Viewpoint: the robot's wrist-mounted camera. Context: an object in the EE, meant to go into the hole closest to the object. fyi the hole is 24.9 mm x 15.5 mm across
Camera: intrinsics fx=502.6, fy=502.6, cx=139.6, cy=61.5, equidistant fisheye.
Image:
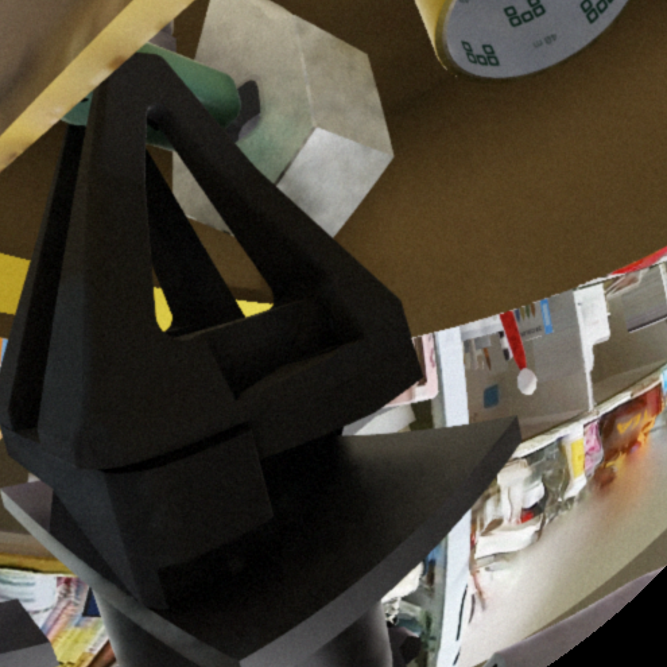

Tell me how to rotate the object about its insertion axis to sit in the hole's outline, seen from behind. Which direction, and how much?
Clockwise, 12 degrees

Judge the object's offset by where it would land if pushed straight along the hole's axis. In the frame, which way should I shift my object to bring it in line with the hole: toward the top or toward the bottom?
top

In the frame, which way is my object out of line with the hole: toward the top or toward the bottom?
bottom

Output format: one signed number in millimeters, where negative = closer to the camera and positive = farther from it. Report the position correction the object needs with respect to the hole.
-1.6

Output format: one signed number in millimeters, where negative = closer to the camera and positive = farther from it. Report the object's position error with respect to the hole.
1.6

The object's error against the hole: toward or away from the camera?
Away
